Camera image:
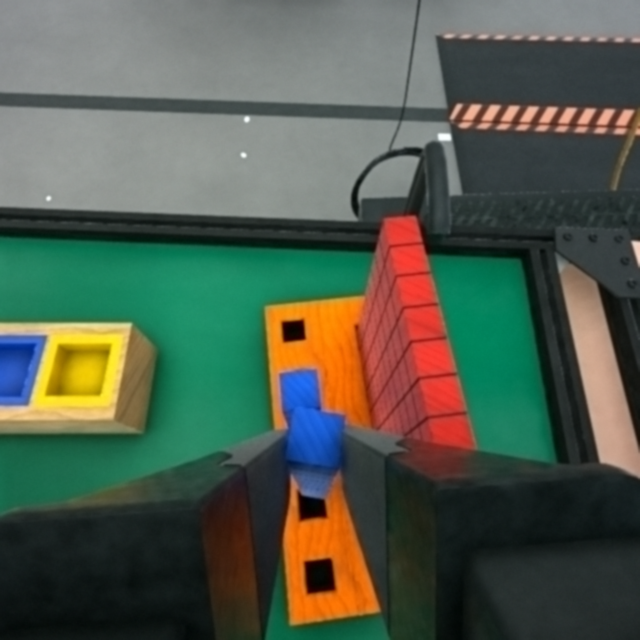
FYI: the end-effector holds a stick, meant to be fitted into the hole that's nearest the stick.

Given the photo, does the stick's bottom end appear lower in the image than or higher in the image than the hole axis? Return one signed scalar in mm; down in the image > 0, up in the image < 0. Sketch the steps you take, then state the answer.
Leading end at [315, 483], hole at [312, 503]
Gap along the axis ≈ 12.5 mm
Pushed straight in, it lands at [315, 484]
Its miss has a component of 18.7 px up in the image
Scale that way ≈ 1.87 px/mm
Offset = 18.7 / 1.87 = 10.0 mm
So: -10.0

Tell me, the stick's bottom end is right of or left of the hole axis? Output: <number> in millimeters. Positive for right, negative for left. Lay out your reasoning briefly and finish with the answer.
Leading end at [315, 483], hole at [312, 503]
Gap along the axis ≈ 12.5 mm
Pushed straight in, it lands at [315, 484]
Its miss has a component of 3.7 px right
Scale that way ≈ 1.73 px/mm
Offset = 3.7 / 1.73 = 2.1 mm
So: 2.1

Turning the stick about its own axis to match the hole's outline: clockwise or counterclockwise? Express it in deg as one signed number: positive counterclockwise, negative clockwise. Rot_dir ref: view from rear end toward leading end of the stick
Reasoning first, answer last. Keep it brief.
Across its leading end, its midline runs from [303, 481] to [328, 485]
Matched to the hole, that would run from [303, 485] to [328, 482]
So it's rolled about 16° clockwise
So: 16

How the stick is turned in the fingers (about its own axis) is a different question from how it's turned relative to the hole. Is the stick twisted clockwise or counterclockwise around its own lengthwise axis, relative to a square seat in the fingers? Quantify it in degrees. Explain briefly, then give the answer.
Across its leading end, its midline runs from [303, 481] to [328, 485]
Square in the fingers, that would run from [303, 484] to [328, 482]
So it's rolled about 13° clockwise
So: 13° clockwise

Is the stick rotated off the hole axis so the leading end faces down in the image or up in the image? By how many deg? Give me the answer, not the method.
2° down

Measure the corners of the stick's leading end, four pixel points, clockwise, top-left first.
[305, 468], [330, 472], [326, 499], [301, 495]

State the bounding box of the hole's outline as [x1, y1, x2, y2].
[296, 486, 328, 521]

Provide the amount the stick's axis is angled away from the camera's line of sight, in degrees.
5

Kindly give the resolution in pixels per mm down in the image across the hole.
1.9
